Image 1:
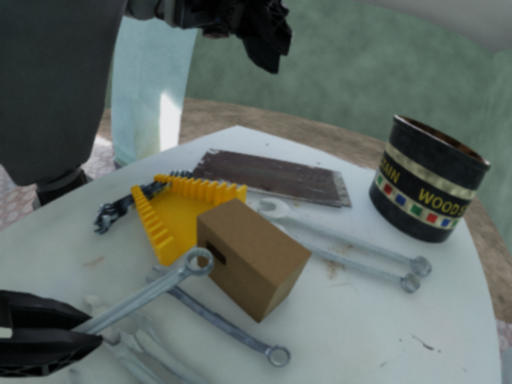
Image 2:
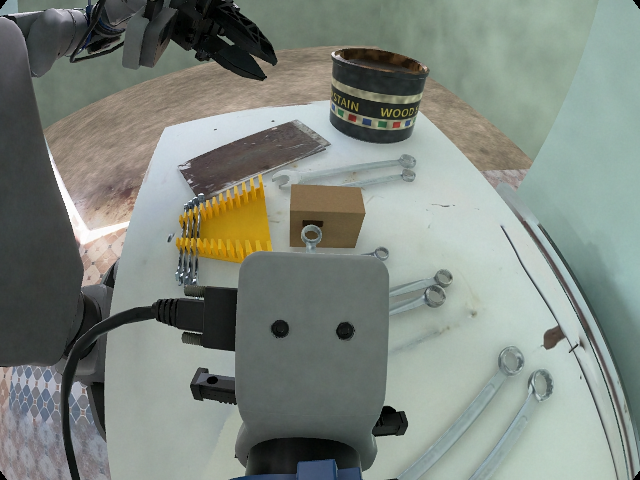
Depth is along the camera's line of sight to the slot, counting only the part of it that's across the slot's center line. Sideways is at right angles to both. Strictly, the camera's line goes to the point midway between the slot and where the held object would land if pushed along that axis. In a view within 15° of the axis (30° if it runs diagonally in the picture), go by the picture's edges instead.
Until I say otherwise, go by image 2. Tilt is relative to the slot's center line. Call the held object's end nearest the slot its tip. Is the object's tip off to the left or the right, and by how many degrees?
The right, 4°

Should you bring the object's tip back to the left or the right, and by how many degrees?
The left, 4°

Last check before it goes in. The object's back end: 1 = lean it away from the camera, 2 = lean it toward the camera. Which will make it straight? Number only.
2
